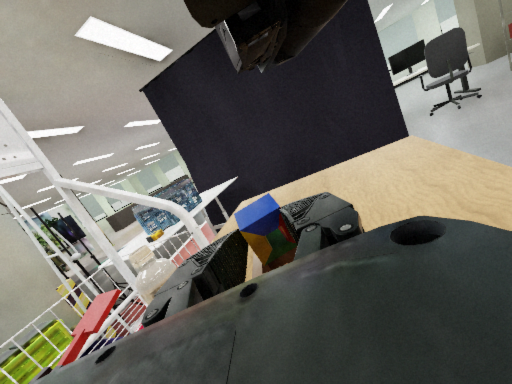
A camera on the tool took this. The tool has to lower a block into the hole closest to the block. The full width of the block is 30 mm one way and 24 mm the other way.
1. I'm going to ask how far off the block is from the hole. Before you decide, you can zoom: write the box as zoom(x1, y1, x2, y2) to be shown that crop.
zoom(220, 170, 330, 280)
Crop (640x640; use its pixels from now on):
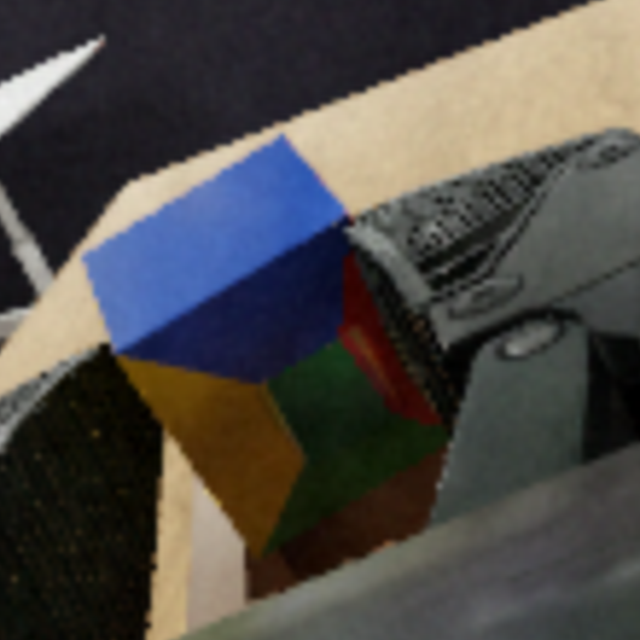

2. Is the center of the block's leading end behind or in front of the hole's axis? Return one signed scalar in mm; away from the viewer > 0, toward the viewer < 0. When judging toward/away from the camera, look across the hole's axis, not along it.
4.6

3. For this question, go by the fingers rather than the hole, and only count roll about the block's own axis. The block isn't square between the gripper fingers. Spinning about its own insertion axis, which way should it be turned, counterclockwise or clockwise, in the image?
clockwise

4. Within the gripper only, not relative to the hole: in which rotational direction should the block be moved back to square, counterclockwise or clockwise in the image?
Clockwise

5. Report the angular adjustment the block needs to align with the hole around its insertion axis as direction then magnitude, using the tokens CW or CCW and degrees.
CW 11

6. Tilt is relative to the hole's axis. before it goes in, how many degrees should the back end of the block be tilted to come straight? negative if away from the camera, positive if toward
-12°

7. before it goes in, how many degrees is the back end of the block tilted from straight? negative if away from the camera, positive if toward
+12°

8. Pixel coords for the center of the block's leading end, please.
[329, 439]

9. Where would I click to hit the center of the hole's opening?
[357, 491]

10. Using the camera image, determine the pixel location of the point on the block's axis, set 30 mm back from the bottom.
[227, 271]

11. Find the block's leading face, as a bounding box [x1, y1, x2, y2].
[207, 333, 467, 562]

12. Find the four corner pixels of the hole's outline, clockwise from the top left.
[243, 485], [454, 393], [494, 500], [245, 604]

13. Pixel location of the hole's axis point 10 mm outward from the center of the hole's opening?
[323, 428]

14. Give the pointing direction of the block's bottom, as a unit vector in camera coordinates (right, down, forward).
[0.45, 0.78, 0.44]

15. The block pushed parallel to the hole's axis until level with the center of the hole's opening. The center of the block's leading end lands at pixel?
[347, 475]

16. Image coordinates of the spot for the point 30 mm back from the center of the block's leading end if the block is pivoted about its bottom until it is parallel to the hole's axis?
[226, 246]
